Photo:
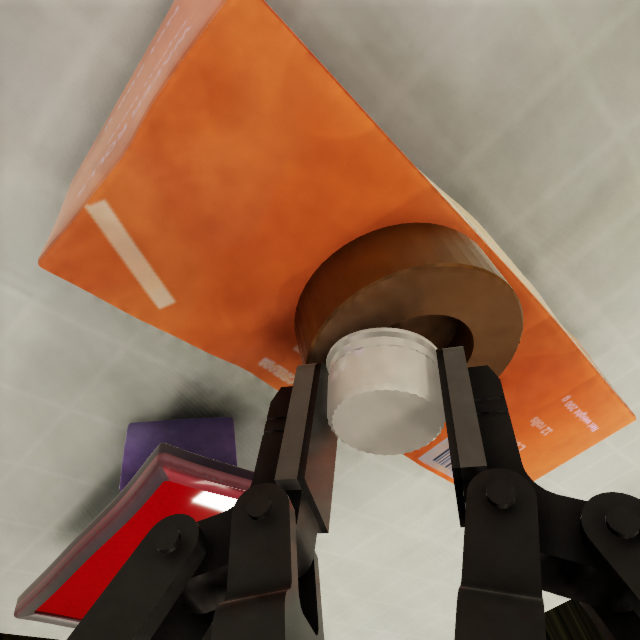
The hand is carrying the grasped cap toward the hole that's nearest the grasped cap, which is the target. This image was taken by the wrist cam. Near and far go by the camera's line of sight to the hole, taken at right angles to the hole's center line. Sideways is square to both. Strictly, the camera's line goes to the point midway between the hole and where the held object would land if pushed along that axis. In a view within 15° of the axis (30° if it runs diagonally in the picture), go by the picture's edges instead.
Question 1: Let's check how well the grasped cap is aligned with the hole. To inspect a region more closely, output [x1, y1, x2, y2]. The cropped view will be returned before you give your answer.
[190, 130, 570, 510]
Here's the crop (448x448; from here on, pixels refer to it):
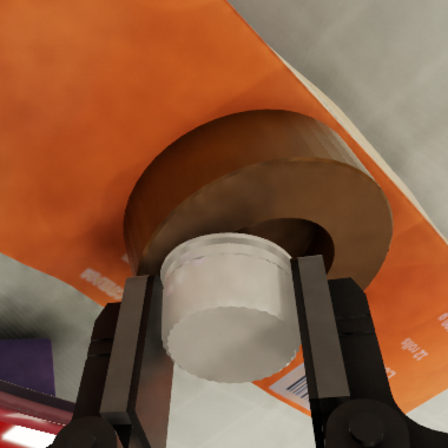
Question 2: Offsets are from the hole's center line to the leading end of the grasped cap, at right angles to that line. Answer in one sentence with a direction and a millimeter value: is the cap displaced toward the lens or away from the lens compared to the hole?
It is displaced 7.3 mm toward the lens.
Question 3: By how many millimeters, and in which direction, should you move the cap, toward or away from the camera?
7.3 mm away from the camera
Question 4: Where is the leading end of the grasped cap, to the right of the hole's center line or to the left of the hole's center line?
left
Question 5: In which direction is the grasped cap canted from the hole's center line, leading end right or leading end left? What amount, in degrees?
right, 15°
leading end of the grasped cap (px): (228, 280)
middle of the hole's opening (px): (267, 269)
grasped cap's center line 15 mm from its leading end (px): (229, 331)
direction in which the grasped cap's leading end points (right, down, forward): [0.08, -0.65, 0.75]
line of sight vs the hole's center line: 49°
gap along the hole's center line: 4.9 mm
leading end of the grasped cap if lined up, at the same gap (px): (273, 283)
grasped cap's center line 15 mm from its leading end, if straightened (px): (248, 330)
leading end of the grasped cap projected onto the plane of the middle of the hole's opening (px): (222, 265)
